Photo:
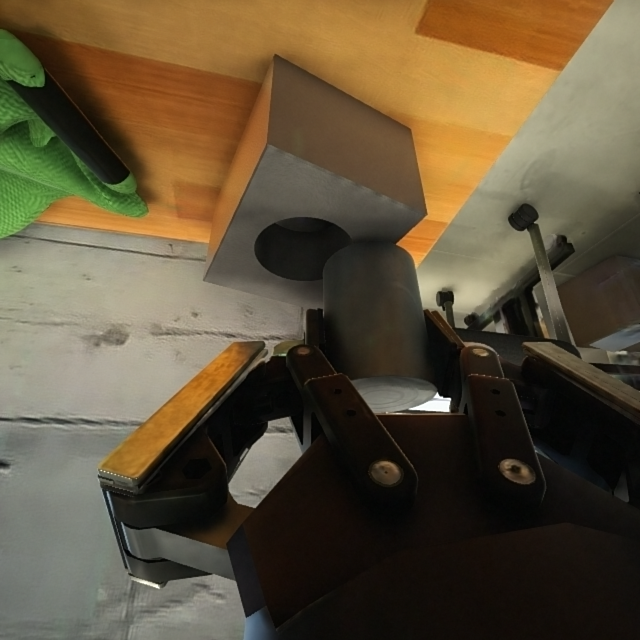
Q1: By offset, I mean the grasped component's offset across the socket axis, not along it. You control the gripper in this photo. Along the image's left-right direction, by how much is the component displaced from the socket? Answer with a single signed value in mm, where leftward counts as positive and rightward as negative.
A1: -29.0 mm

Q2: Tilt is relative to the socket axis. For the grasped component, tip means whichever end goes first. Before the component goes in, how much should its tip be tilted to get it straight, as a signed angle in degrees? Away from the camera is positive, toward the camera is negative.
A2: -2°

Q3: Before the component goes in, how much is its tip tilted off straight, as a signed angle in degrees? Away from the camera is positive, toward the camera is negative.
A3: +2°

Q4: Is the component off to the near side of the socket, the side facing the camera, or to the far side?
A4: far
